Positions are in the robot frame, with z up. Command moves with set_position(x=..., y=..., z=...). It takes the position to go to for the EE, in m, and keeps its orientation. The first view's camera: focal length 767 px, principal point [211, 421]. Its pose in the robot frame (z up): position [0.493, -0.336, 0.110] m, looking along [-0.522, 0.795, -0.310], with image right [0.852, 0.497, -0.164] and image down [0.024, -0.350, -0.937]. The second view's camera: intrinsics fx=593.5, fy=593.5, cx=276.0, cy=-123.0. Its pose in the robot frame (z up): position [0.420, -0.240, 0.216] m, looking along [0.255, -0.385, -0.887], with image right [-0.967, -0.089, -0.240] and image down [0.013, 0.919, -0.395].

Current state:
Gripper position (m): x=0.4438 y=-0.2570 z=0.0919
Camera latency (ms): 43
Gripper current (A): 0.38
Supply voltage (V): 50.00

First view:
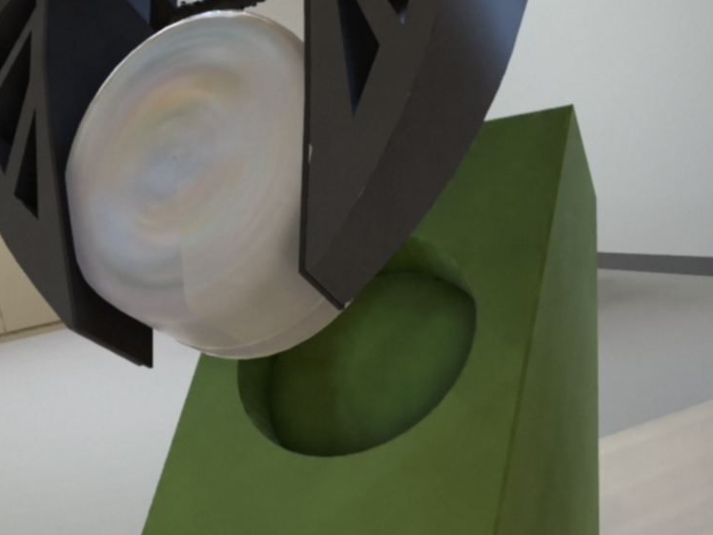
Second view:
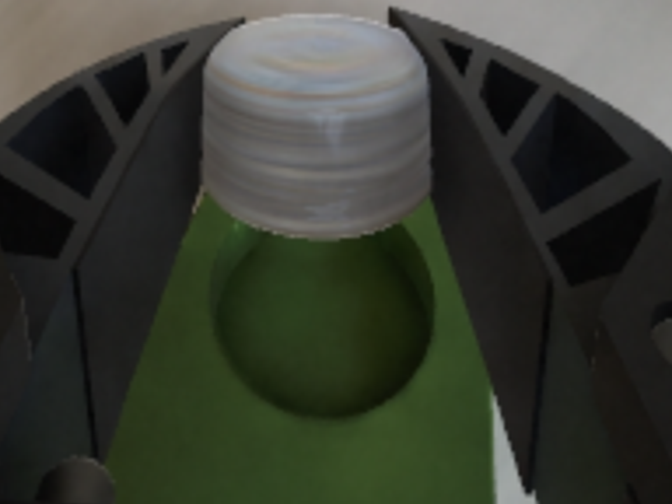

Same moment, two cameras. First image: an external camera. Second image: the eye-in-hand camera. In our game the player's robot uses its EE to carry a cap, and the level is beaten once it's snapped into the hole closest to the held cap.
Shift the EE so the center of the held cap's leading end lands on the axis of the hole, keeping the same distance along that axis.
set_position(x=0.4434, y=-0.2575, z=0.0914)

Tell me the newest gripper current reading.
0.38 A

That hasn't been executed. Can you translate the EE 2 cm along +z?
set_position(x=0.4438, y=-0.2570, z=0.1119)
